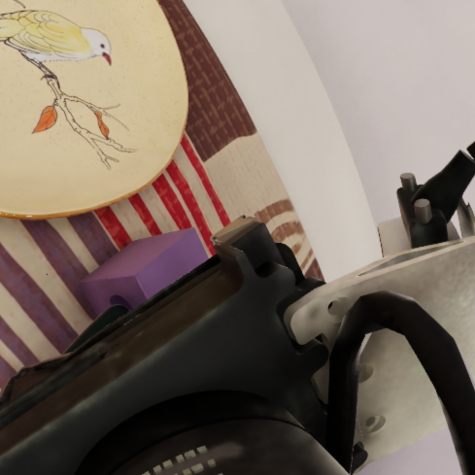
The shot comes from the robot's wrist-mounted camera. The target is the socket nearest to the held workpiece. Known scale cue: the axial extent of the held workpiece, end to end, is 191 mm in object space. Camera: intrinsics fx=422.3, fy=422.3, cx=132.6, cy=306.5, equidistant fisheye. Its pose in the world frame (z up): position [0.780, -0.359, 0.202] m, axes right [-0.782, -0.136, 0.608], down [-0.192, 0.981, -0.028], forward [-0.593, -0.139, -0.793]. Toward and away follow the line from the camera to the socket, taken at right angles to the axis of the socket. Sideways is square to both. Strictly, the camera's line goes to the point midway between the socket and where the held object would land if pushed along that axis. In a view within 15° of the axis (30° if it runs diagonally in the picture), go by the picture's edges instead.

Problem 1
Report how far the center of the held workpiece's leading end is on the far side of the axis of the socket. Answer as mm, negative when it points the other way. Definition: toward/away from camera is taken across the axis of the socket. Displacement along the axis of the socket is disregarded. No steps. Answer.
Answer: -7
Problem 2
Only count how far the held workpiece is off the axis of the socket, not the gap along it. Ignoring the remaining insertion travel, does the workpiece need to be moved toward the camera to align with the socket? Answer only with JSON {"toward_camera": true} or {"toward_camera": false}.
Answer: {"toward_camera": false}
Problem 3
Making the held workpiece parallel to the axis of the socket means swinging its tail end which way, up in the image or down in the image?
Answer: Up
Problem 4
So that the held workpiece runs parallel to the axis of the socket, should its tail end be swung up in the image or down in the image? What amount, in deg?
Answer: Up, 5°
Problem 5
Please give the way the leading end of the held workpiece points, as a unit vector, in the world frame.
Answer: [-0.63, -0.77, 0.02]
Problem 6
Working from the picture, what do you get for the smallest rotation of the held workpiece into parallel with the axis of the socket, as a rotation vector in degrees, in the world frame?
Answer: [1, -1, -5]
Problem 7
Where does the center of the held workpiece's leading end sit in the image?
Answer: (127, 309)
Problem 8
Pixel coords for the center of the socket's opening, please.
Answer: (124, 312)
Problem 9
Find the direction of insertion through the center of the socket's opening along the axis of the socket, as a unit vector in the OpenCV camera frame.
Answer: [0.65, -0.56, 0.52]
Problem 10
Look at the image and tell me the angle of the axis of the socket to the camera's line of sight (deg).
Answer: 60°
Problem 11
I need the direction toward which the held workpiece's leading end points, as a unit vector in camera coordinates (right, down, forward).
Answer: [0.61, -0.64, 0.46]
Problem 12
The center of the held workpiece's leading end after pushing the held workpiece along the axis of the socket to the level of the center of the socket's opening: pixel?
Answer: (129, 308)
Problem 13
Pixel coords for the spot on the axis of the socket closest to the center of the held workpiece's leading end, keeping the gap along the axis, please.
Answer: (122, 314)
